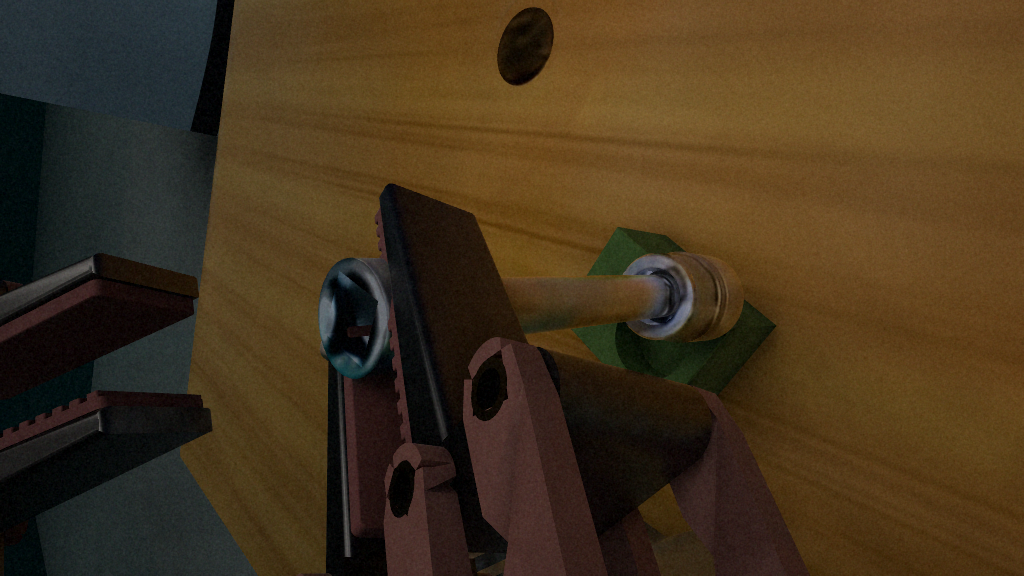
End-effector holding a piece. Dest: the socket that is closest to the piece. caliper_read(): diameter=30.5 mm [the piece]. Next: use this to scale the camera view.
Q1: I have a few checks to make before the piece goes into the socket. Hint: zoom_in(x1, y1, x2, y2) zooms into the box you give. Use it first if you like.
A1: zoom_in(430, 100, 880, 550)
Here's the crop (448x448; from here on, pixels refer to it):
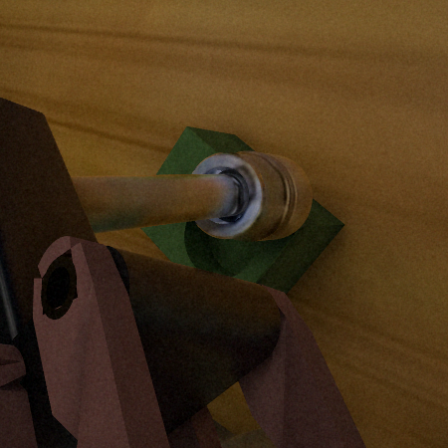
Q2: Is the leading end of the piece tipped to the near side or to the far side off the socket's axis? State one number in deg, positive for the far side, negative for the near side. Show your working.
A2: If it were straight, the piece would be seen about 27° from end-on
It's seen about 24° from end-on
Its back end leans 27 - 24 = 3° to the near side, so its leading end points to the far side
Answer: 3
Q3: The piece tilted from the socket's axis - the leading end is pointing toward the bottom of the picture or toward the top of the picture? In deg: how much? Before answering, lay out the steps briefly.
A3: Leading end at (270, 197)
50 mm back along its center line: (199, 194)
If it were straight, that would be at (191, 194)
The difference has a component of 1.0 px toward the bottom of the picture
At about 3.34 px/mm, that's 1.0 / 3.34 = 0.3 mm
Its back end leans asin(0.3 / 50) = 0° that way
Answer: 0 degrees
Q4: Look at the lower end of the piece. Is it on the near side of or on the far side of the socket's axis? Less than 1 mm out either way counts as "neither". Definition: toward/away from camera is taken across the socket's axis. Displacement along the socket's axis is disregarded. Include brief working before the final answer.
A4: Leading end at (270, 197), socket at (217, 238)
Gap along the axis ≈ 3.8 mm
Pushed straight in, it lands at (275, 197)
Its miss has a component of 59.2 px to the near side
Scale that way ≈ 2.38 px/mm
Offset = 59.2 / 2.38 = 24.9 mm
Answer: Near side
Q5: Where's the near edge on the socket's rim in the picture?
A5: (254, 238)
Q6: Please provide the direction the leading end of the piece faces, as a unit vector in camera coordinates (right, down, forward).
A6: [0.67, 0.03, 0.75]
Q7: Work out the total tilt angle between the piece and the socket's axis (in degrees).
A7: 3 degrees
